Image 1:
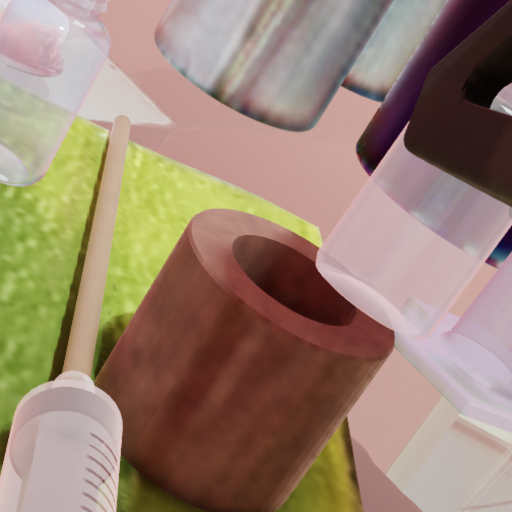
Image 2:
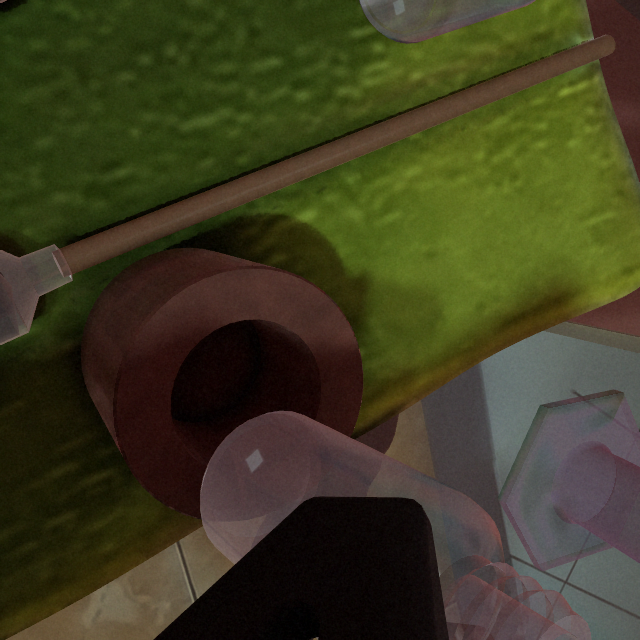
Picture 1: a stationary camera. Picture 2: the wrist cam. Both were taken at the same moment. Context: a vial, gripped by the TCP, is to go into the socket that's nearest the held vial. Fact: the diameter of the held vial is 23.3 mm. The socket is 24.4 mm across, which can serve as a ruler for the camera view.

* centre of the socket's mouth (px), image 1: (294, 279)
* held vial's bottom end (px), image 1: (366, 302)
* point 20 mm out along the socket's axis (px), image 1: (357, 183)
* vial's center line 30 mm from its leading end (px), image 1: (472, 155)
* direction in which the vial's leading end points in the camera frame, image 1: [-0.56, 0.81, 0.18]
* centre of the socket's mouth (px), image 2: (249, 397)
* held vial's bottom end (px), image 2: (262, 480)
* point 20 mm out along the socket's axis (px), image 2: (303, 439)
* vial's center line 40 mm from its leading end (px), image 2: (459, 612)
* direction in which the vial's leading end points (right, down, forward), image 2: [-0.59, -0.17, 0.79]
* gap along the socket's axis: 4 mm
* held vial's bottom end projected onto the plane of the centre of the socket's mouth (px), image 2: (254, 472)
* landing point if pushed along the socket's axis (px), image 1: (355, 318)
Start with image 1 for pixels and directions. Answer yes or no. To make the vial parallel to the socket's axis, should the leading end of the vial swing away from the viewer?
yes
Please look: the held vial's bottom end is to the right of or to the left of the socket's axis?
right
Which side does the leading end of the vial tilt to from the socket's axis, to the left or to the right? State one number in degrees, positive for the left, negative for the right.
2
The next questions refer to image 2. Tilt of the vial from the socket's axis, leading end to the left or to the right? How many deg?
left, 11 degrees
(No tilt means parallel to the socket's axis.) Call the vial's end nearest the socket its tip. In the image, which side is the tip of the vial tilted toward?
Left
